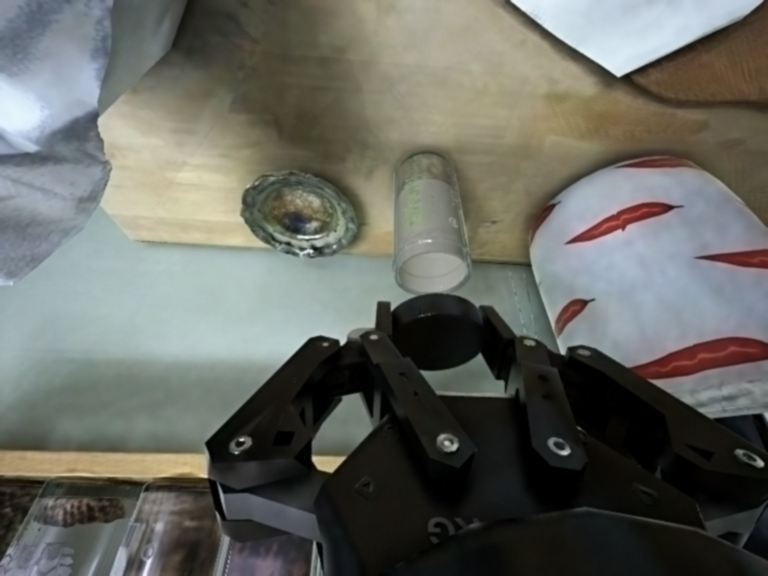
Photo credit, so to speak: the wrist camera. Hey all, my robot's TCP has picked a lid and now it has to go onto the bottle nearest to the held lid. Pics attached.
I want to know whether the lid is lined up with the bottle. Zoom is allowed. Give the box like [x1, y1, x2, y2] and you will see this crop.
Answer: [360, 210, 530, 380]
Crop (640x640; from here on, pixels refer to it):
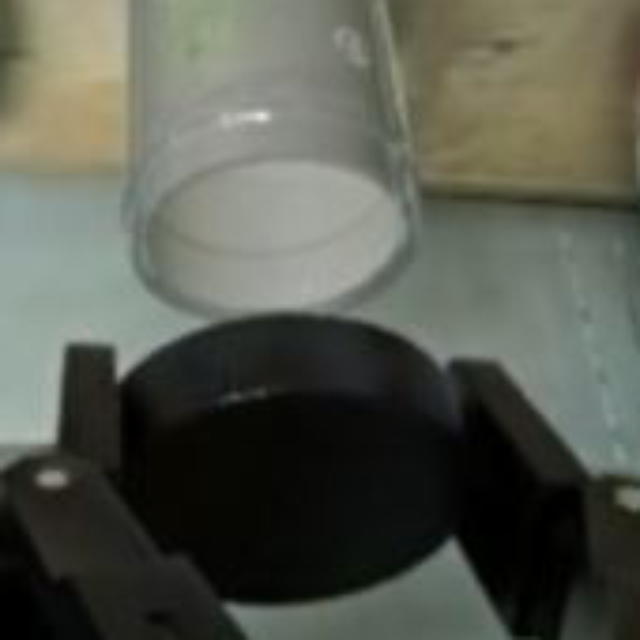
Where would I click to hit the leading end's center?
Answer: (274, 436)
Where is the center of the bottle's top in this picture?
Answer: (272, 248)
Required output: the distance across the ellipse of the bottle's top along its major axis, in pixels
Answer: 294 px
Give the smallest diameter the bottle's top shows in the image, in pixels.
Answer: 173 px
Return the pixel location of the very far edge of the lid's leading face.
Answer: (284, 535)
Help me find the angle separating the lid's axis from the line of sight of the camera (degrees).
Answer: 52°
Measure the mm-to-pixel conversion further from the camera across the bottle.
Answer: 3.8
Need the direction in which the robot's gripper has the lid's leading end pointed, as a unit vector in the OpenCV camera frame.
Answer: [0.01, -0.71, 0.71]
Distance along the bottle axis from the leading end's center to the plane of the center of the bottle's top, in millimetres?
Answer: 34 mm
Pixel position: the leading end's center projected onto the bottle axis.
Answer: (288, 439)
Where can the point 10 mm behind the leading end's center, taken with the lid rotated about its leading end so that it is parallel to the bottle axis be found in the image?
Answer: (279, 501)
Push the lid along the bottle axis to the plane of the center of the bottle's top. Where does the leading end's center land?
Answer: (259, 245)
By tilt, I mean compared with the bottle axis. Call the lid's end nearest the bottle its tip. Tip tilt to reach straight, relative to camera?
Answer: 10° toward the camera.
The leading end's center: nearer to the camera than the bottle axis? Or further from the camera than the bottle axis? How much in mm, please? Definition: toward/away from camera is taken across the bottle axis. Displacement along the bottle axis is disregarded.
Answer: nearer, 1 mm
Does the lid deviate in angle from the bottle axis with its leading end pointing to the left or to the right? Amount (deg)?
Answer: left, 3°
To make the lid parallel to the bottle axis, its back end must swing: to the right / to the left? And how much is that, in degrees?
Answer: left, 3°
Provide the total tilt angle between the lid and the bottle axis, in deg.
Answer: 10°
